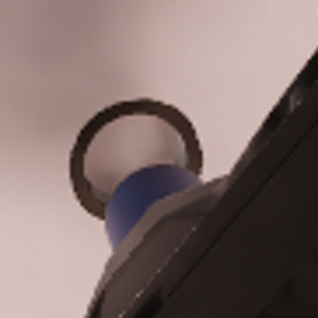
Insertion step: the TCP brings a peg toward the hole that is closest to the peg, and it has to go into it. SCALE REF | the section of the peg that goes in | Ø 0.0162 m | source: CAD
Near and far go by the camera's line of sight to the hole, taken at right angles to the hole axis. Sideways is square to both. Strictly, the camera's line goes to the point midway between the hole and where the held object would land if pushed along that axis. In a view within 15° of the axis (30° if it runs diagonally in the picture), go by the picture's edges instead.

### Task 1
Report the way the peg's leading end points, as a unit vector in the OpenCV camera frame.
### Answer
[-0.12, -0.18, 0.98]

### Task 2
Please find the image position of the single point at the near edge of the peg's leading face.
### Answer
(136, 169)

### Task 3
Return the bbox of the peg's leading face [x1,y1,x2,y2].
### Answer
[104, 163, 216, 272]

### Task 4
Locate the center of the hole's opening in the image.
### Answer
(136, 164)

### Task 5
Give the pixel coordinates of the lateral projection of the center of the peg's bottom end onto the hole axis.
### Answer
(174, 242)

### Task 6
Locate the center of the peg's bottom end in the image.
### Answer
(160, 218)

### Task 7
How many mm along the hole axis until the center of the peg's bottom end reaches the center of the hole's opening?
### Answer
31.8 mm

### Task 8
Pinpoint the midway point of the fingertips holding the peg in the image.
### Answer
(197, 263)

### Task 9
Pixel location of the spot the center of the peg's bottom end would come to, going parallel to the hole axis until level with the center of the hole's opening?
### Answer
(123, 142)

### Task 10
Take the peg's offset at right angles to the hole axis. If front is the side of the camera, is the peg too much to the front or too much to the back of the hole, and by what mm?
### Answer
Too much to the front, 4.5 mm.

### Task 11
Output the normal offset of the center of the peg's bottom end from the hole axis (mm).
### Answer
4.5
